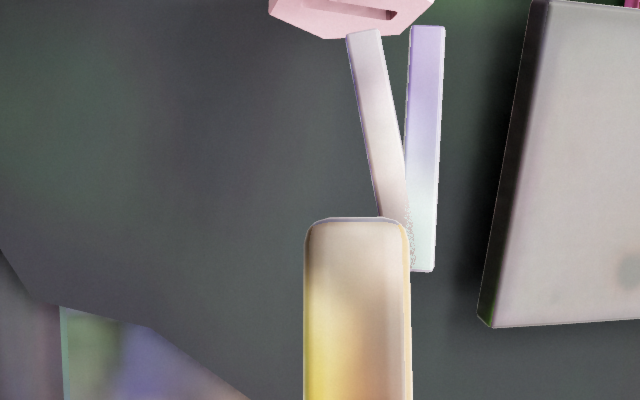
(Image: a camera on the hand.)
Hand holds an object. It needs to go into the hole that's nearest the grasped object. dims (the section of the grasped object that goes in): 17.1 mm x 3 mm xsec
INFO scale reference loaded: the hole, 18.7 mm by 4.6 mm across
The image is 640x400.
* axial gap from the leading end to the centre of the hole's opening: 8 mm
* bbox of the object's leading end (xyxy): [345, 22, 445, 31]
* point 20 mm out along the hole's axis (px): (346, 110)
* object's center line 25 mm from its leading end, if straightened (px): (393, 168)
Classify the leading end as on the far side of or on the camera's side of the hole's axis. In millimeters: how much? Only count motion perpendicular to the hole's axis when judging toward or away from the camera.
11 mm to the camera's side
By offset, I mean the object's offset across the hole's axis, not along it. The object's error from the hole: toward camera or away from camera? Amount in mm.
Toward camera, 11 mm.
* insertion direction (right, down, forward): [0.03, -0.99, 0.17]
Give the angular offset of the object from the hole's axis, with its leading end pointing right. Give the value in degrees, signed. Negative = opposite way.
-1.4
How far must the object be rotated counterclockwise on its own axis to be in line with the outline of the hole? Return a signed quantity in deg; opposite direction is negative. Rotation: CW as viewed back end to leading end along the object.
-21.4
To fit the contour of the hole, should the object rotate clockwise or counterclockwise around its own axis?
clockwise
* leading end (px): (395, 27)
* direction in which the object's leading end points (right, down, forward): [0.01, -0.98, 0.18]
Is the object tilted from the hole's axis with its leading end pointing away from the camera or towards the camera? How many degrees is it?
0.5° away
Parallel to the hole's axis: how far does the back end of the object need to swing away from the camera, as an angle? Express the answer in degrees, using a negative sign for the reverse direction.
+0.5
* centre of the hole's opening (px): (349, 9)
